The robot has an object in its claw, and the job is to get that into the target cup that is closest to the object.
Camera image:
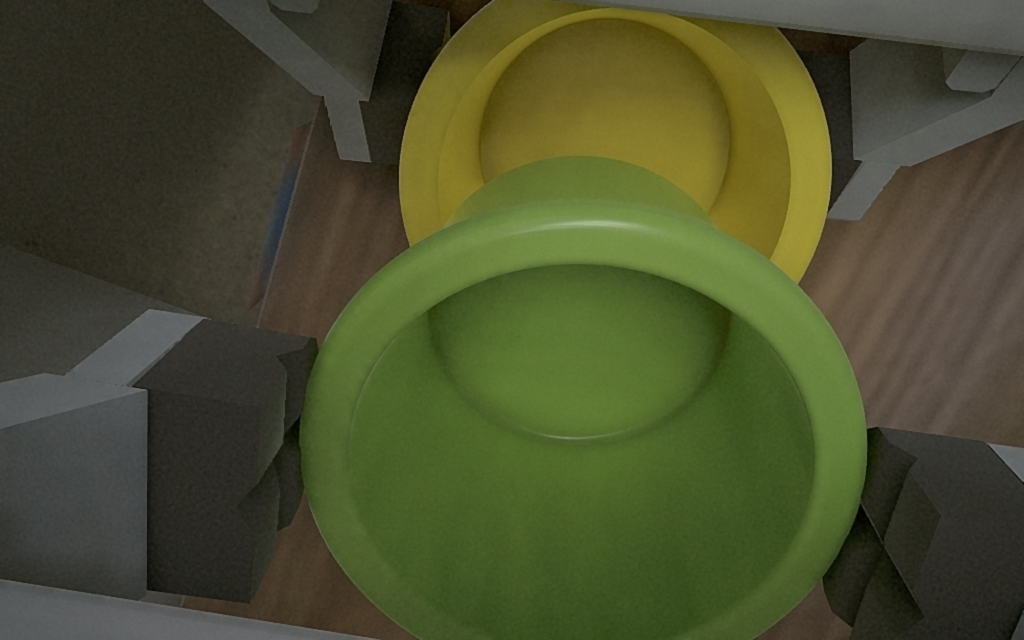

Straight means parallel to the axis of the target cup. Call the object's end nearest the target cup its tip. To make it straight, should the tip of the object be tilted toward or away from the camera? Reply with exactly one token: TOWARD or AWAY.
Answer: AWAY
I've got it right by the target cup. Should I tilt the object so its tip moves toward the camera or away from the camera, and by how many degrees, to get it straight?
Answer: Tip away from the camera, 5°
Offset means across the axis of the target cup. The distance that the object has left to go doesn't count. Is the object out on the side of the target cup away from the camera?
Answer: Yes
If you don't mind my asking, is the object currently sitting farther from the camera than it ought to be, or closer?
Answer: farther
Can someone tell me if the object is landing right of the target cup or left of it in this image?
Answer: It's landing left of it.
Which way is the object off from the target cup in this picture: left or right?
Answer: left
